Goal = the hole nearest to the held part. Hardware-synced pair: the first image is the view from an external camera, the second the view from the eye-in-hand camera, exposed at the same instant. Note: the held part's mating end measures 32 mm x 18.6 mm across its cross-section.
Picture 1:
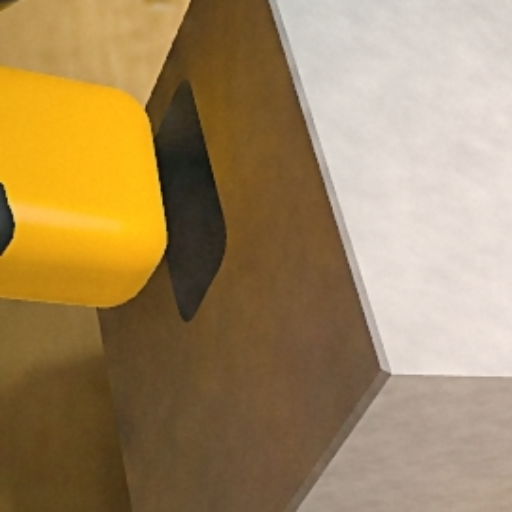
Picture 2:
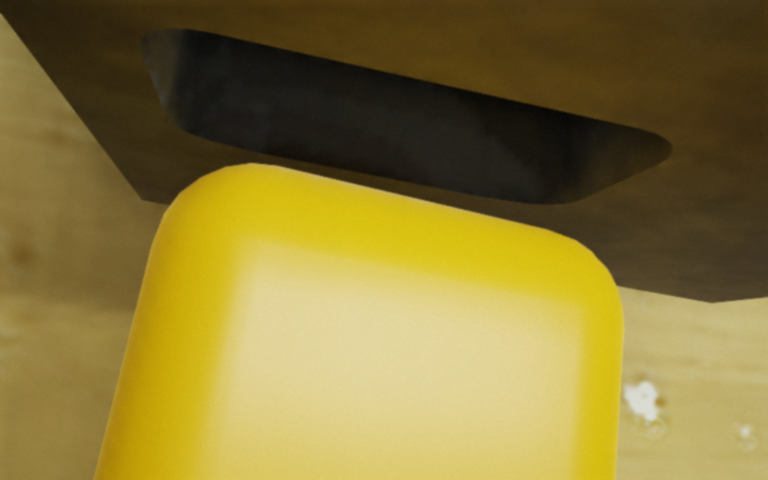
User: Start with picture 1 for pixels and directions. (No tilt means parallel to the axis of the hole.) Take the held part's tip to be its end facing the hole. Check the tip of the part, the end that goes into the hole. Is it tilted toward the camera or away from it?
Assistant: Away from it
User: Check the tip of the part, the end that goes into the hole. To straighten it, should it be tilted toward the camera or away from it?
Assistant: Toward the camera
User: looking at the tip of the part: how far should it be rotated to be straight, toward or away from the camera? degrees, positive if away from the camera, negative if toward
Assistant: -2°
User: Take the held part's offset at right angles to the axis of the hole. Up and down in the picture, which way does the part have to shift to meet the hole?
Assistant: Up
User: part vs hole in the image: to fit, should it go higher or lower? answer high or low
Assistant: high
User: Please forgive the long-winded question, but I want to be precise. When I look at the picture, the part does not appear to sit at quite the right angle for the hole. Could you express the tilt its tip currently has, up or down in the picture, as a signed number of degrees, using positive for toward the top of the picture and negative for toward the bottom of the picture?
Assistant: -3°
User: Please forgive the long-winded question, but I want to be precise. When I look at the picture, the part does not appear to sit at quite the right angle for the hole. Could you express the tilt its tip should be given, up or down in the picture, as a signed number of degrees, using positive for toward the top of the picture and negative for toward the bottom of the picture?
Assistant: +3°
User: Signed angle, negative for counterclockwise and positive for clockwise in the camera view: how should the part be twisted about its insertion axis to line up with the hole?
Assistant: -4°
